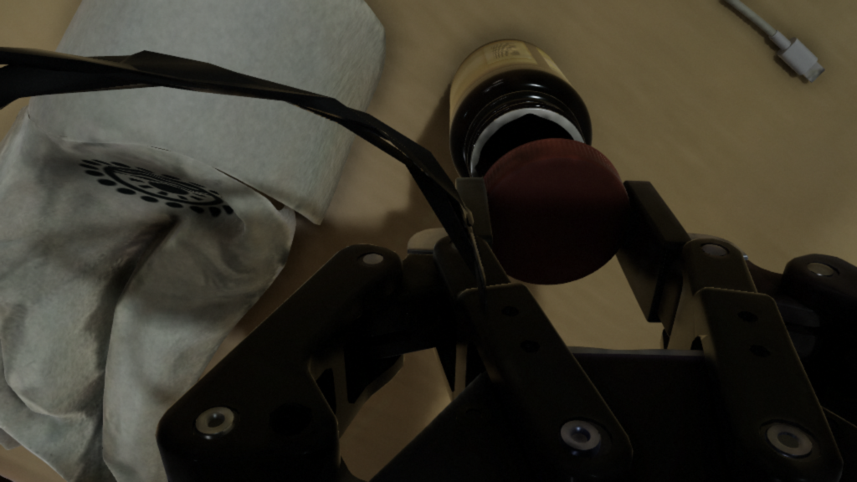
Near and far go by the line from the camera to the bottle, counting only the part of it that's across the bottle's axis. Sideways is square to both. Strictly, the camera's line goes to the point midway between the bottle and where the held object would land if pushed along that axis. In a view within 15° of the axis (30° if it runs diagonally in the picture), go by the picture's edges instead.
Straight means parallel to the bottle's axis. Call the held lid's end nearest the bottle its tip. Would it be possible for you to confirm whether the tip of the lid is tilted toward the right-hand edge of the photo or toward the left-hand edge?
It is tilted toward the right-hand edge.
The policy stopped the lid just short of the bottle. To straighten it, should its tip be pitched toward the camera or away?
Its tip should be pitched away from the camera.
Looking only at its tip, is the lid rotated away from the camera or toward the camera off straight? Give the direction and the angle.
Toward the camera, 6°
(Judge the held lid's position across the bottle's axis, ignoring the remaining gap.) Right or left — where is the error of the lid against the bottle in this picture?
Right
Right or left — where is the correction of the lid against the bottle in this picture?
Left
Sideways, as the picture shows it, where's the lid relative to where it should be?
Too far right
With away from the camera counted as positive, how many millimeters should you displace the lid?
-6.9 mm
